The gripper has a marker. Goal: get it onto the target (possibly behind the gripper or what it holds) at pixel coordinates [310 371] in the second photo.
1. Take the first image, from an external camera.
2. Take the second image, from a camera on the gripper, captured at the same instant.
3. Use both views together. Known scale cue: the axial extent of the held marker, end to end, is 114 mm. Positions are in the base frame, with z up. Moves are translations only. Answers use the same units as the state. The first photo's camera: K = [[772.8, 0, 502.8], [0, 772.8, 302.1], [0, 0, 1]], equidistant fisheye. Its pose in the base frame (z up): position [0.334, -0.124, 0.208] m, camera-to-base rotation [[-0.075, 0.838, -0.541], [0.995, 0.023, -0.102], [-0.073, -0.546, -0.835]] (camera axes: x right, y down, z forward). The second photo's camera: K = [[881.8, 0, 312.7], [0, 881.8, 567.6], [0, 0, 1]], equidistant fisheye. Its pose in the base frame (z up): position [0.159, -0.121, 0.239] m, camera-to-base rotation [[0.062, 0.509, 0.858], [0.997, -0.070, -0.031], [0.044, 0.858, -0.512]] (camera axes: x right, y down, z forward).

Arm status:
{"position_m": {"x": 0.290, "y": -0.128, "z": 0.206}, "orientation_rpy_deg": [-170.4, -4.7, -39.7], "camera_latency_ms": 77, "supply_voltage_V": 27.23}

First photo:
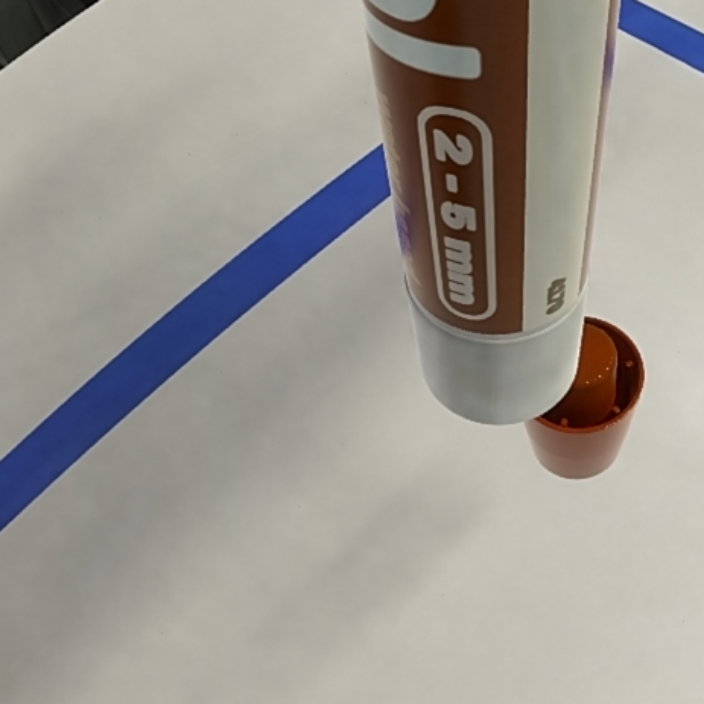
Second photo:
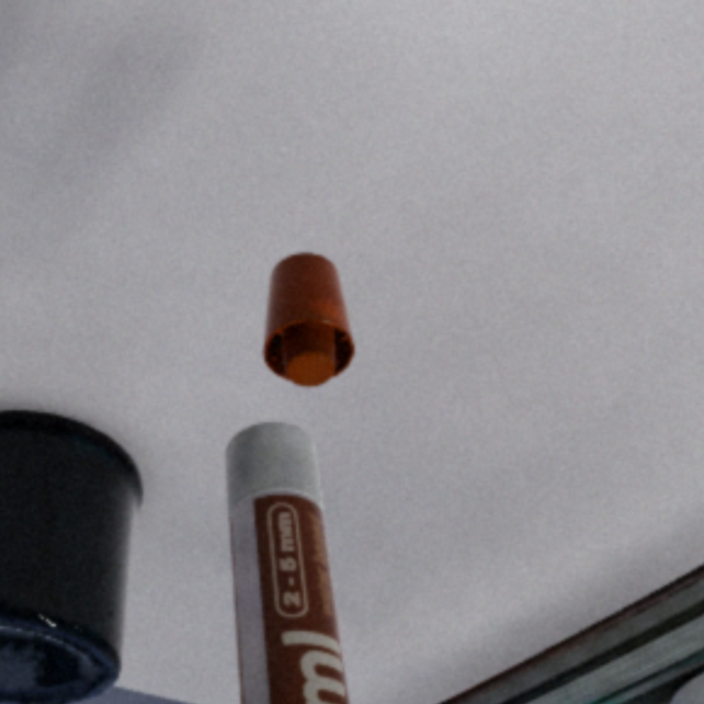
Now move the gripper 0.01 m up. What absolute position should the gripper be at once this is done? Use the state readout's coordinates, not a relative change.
{"x": 0.290, "y": -0.128, "z": 0.216}
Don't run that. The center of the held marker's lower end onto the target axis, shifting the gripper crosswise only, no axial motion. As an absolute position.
{"x": 0.282, "y": -0.119, "z": 0.206}
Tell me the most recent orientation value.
[-170.4, -4.7, -39.7]
